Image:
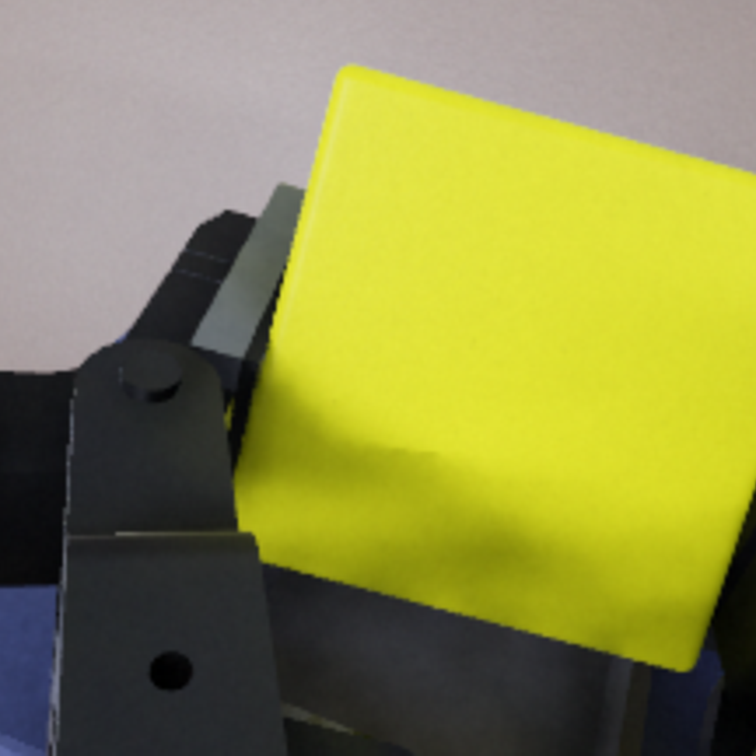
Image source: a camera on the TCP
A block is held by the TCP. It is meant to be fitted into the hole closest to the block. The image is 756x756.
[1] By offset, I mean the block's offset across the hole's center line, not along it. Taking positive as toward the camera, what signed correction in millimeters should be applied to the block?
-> -5.4 mm
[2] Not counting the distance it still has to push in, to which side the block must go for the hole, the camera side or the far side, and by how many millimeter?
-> To the far side, 5.4 mm.
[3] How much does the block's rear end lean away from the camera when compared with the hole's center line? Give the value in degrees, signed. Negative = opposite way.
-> 22
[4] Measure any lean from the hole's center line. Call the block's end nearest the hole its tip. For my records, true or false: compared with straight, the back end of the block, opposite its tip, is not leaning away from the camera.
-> False
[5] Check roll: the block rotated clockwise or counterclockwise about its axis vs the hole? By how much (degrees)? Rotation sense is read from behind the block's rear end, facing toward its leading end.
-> counterclockwise, 14 deg
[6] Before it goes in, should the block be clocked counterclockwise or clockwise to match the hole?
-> clockwise
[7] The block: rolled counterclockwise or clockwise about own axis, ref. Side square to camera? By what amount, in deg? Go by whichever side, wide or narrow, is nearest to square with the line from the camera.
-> counterclockwise, 8 deg
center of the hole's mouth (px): (436, 557)
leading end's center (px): (449, 514)
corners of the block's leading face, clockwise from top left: (286, 403), (605, 488), (695, 681), (212, 554)
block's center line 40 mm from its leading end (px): (540, 202)
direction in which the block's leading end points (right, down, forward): [-0.26, 0.96, 0.14]
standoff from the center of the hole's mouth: 13.2 mm
